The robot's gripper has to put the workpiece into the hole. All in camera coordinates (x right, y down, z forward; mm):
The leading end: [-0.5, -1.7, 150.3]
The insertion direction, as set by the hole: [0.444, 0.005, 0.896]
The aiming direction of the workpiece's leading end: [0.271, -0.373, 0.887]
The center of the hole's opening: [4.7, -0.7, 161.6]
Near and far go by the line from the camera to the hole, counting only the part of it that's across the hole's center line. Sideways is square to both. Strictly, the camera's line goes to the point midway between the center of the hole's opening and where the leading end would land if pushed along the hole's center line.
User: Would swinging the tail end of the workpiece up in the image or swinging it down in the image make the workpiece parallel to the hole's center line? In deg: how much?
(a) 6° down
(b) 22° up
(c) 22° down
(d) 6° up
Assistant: b
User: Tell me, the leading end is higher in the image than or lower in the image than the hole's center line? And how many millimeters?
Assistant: higher, 1 mm
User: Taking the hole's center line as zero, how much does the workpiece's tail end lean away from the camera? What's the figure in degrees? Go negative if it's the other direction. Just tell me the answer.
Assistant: -10
